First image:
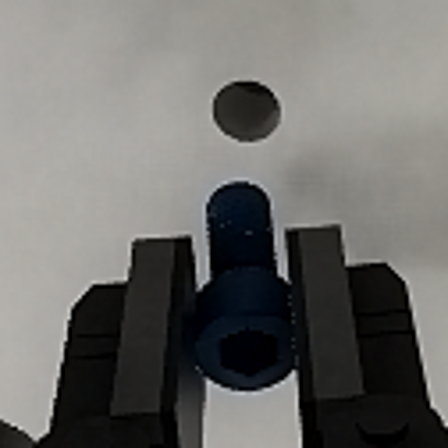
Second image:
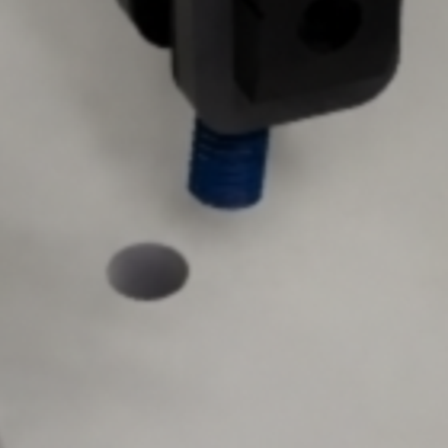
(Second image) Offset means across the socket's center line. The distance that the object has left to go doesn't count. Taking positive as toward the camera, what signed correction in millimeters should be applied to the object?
+2.6 mm

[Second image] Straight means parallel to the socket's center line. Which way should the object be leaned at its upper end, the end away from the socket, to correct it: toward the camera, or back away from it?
Toward the camera

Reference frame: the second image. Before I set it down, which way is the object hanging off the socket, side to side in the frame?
Right
